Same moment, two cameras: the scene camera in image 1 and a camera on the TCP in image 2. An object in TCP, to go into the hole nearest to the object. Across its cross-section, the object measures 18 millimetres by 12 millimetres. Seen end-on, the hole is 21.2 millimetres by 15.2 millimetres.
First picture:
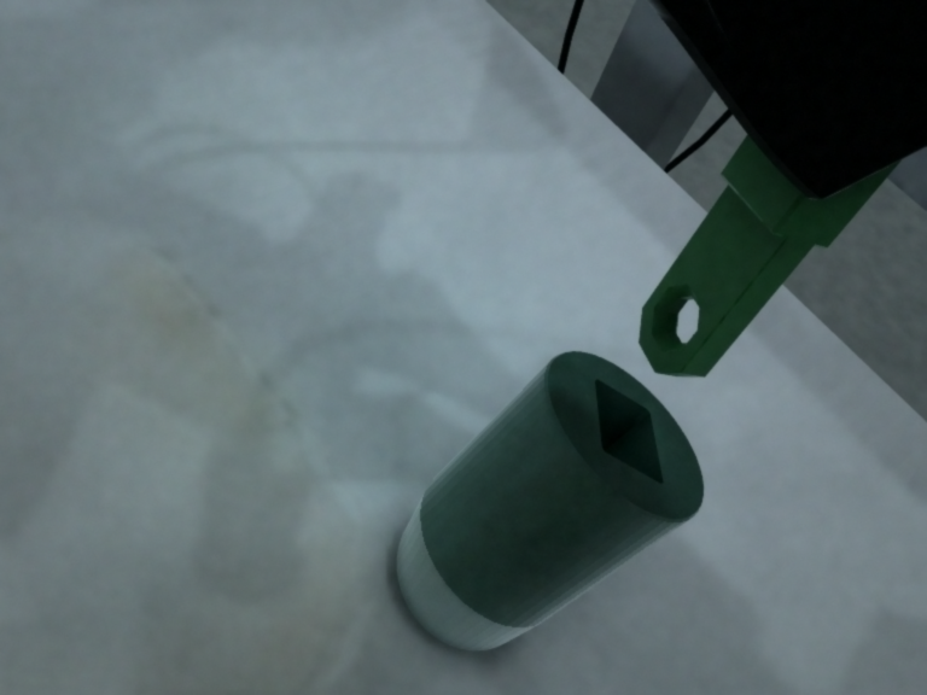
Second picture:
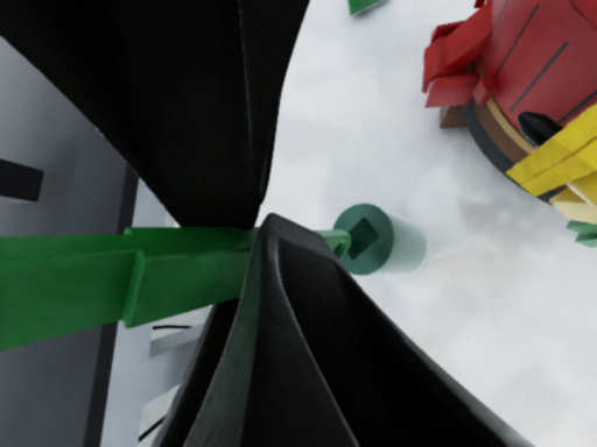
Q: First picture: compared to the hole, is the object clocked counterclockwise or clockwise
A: counterclockwise

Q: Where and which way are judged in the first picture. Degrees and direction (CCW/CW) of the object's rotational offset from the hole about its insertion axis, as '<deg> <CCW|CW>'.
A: 17.5 CCW

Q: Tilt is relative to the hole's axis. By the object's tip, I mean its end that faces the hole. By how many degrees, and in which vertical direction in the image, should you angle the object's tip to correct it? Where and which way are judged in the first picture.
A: 9.4° up

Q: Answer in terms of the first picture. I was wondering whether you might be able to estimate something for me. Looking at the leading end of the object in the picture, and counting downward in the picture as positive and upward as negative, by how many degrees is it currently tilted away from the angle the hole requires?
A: +9.4°

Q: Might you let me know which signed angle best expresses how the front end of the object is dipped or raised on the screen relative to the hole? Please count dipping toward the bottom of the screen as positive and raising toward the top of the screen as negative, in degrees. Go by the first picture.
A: +9.4°

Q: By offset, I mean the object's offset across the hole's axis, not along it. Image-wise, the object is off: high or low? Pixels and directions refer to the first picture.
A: High

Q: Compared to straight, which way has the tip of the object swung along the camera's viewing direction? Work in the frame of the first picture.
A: Away from the camera

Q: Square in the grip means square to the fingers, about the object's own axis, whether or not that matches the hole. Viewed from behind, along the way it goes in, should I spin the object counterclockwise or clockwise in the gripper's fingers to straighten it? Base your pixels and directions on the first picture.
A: clockwise
